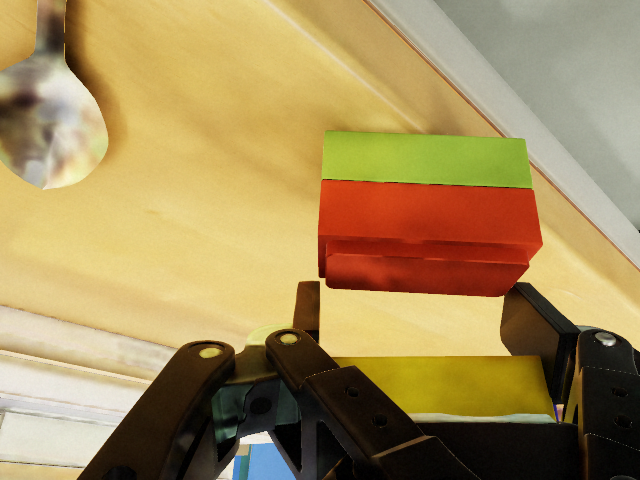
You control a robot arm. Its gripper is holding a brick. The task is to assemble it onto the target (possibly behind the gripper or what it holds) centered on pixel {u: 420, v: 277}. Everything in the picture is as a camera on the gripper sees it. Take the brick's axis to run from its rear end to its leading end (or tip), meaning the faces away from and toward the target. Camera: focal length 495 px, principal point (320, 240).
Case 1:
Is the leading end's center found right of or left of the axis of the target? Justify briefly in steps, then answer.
Leading end at (417, 369), target at (420, 277)
Gap along the axis ≈ 25.2 mm
Pushed straight on, it lands at (415, 292)
Its miss has a component of 6.3 px left
Scale that way ≈ 3.21 px/mm
Offset = 6.3 / 3.21 = 2.0 mm
=> Left
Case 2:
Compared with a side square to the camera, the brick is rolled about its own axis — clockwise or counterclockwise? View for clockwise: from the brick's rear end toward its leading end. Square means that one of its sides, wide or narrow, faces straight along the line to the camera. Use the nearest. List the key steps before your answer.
Across its leading end, its midline runs from (313, 370) to (521, 369)
Square to the camera, that would run from (315, 375) to (527, 363)
So it's rolled about 12° clockwise
=> Clockwise
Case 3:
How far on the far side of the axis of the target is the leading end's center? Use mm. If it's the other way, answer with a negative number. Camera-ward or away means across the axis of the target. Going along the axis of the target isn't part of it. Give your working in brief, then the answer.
Leading end at (417, 369), target at (420, 277)
Gap along the axis ≈ 25.2 mm
Pushed straight on, it lands at (415, 292)
Its miss has a component of 14.9 px farther from the camera
Scale that way ≈ 1.21 px/mm
Offset = 14.9 / 1.21 = 12.3 mm
=> 12.3
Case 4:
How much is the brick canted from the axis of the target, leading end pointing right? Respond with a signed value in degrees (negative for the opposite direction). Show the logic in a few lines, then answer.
Leading end at (417, 369)
10 mm back along its center line: (421, 403)
If it were straight, that would be at (418, 403)
The difference has a component of 2.4 px right
At about 3.45 px/mm, that's 2.4 / 3.45 = 0.7 mm
Its rear end leans asin(0.7 / 10) = 4° that way, so its leading end points left
=> -4
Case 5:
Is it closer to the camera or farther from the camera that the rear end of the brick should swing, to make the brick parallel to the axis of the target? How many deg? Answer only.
0 degrees
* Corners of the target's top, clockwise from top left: (325, 253), (534, 264), (503, 298), (324, 289)
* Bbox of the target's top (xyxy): [324, 253, 534, 298]
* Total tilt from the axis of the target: 4 degrees
